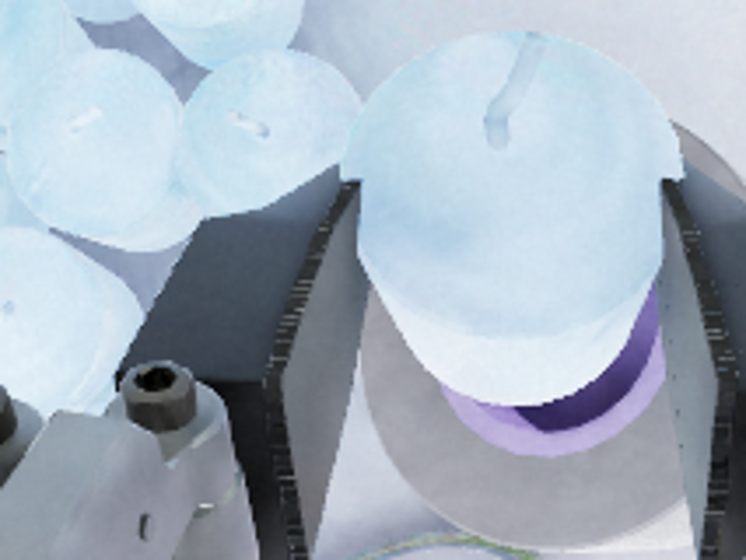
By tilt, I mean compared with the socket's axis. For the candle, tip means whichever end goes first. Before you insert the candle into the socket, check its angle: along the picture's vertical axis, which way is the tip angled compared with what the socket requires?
Down

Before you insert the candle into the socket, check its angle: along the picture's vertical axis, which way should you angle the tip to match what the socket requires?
Up

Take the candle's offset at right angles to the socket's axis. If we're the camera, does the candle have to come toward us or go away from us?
away from us

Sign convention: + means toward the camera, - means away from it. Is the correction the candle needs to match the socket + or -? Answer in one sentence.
The correction is -.

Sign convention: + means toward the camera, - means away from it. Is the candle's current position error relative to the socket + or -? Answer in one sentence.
The error is +.

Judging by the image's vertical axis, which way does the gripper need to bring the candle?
Down

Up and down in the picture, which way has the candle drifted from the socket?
Up

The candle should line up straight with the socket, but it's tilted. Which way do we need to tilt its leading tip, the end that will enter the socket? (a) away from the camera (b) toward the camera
b

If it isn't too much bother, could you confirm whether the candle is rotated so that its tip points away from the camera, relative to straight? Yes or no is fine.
Yes

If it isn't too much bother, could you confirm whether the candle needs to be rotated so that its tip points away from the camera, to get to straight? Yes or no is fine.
No
